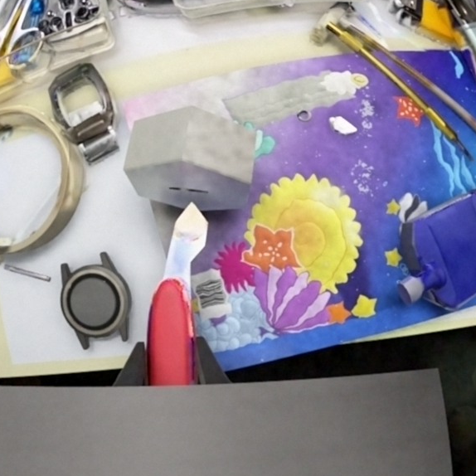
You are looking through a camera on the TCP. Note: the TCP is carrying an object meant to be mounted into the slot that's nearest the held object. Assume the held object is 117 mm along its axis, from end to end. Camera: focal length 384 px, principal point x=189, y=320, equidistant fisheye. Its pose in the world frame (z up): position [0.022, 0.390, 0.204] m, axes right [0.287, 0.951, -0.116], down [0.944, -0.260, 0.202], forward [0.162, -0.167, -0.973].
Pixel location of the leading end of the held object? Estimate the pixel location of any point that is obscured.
x=192, y=202
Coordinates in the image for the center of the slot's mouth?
x=188, y=189
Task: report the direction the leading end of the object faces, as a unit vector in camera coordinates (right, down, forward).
[0.07, -0.96, -0.26]
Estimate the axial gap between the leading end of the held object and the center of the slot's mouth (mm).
3.1 mm
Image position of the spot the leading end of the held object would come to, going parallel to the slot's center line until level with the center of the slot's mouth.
x=193, y=194
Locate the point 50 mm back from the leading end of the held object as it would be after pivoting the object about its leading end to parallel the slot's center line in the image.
x=172, y=325
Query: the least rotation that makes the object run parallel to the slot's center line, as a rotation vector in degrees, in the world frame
[-6, -16, -3]
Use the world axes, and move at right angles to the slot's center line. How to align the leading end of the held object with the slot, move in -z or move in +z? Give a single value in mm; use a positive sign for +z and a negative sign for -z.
4.9
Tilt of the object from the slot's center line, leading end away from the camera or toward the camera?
Toward
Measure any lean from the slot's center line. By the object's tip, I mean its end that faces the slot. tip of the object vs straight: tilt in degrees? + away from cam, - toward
-16.1°
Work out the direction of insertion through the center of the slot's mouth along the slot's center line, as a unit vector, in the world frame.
[-0.89, 0.40, -0.24]
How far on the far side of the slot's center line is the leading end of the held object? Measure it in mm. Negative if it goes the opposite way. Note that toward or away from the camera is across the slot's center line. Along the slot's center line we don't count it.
4.8
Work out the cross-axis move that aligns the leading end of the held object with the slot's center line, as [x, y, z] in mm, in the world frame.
[-1.8, -1.0, 4.9]
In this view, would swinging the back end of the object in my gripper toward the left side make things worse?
No
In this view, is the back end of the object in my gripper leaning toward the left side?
No
